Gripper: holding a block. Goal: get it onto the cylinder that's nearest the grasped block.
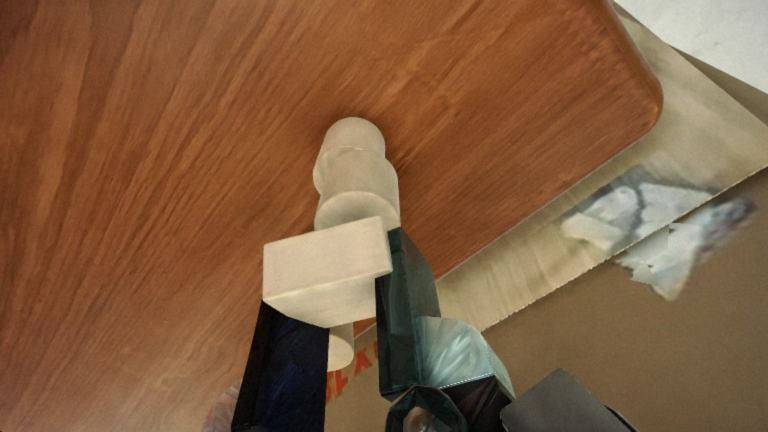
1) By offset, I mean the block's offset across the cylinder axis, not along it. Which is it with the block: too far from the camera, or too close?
Too close to the camera, 5.4 mm.
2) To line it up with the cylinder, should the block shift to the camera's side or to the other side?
the other side
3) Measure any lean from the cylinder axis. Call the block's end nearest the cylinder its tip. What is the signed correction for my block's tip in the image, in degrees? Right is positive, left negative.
13°
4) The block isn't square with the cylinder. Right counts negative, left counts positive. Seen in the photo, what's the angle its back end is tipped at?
-13°
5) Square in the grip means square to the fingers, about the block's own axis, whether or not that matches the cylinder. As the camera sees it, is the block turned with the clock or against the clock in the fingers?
with
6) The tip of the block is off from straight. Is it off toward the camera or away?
toward
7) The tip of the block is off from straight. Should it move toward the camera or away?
away
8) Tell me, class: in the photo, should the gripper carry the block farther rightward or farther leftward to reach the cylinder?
It should carry it farther rightward.
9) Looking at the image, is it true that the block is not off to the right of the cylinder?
Yes
